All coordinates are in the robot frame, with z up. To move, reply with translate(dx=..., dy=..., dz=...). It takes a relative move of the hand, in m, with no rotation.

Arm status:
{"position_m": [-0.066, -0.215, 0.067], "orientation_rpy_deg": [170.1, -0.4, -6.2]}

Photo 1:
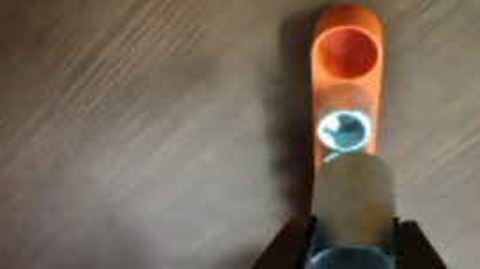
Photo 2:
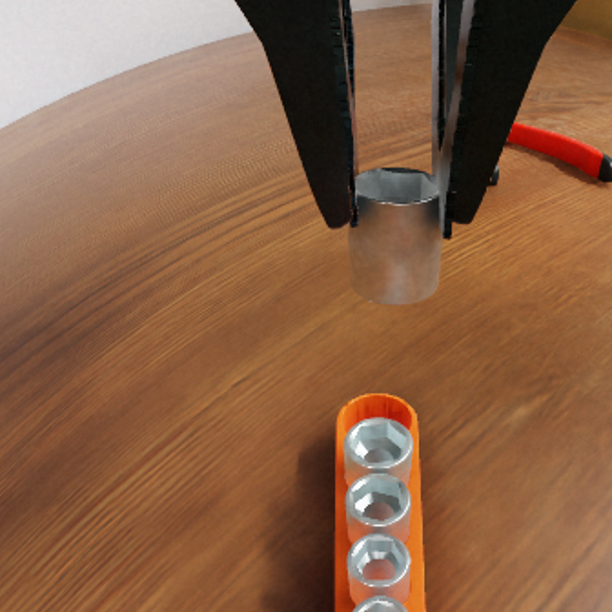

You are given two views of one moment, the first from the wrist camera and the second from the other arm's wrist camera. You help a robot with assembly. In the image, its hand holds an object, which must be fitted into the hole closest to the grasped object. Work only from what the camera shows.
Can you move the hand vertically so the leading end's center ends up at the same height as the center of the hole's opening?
translate(dx=0.000, dy=0.000, dz=-0.040)
